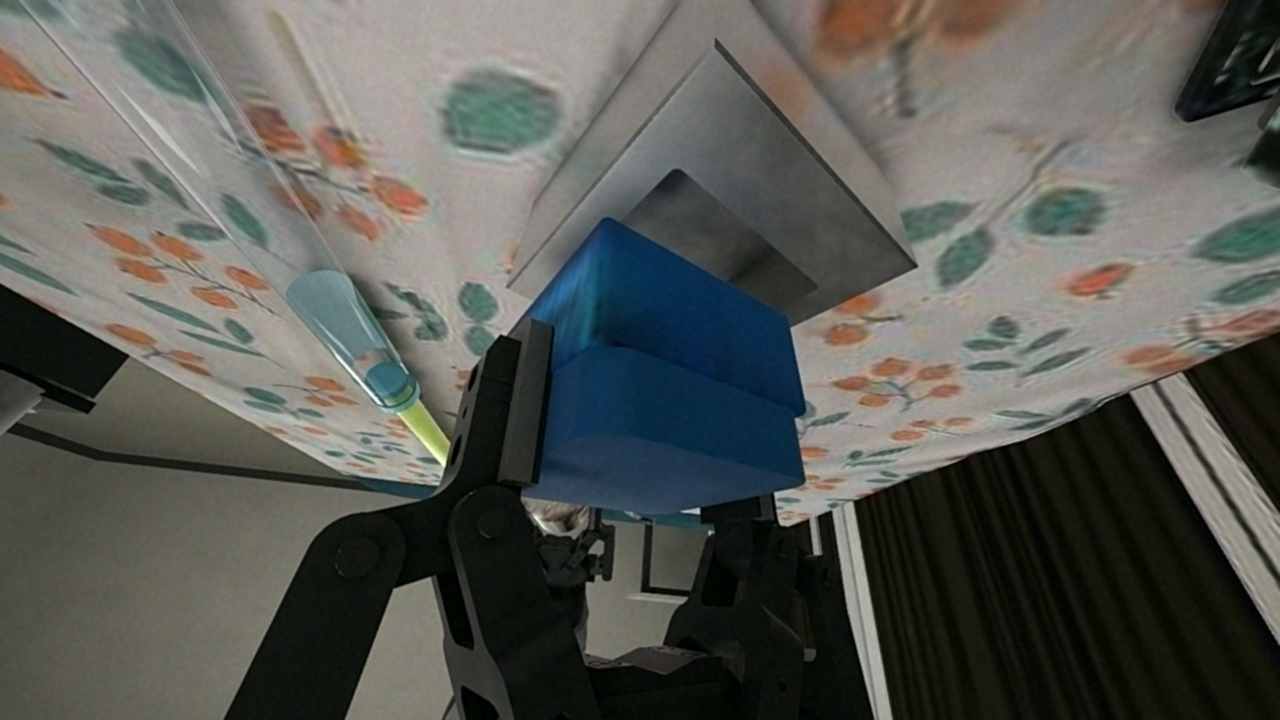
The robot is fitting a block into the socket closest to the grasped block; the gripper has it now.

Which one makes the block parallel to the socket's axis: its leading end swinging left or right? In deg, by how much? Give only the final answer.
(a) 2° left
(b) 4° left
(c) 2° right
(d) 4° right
d

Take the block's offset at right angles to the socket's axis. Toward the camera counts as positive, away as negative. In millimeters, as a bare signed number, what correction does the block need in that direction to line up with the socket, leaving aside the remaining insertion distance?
-5.6

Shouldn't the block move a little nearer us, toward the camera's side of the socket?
No

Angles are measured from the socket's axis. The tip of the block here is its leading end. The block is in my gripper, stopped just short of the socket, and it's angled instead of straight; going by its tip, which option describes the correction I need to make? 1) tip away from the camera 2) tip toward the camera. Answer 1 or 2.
1

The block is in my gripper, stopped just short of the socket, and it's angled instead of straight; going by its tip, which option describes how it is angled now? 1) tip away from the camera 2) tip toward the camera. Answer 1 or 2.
2

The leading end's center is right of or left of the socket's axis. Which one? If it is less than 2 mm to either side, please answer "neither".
Left

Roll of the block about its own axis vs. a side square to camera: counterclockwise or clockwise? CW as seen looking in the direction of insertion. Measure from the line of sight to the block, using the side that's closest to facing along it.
Clockwise

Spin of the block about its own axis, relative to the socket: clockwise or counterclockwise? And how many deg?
Counterclockwise, 3°
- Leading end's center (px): [639, 326]
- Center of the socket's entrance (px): [681, 288]
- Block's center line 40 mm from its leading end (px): [637, 452]
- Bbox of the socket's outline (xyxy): [552, 164, 822, 359]
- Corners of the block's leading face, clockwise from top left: [605, 210], [790, 314], [658, 388], [502, 336]
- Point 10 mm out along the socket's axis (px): [680, 311]
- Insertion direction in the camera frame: [0.08, -0.85, 0.52]
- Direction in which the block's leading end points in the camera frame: [0.01, -0.87, 0.49]

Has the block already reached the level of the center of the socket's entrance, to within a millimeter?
No
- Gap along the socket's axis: 21.3 mm
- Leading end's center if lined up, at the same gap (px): [679, 339]
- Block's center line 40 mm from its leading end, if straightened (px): [627, 450]
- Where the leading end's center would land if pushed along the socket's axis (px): [644, 274]
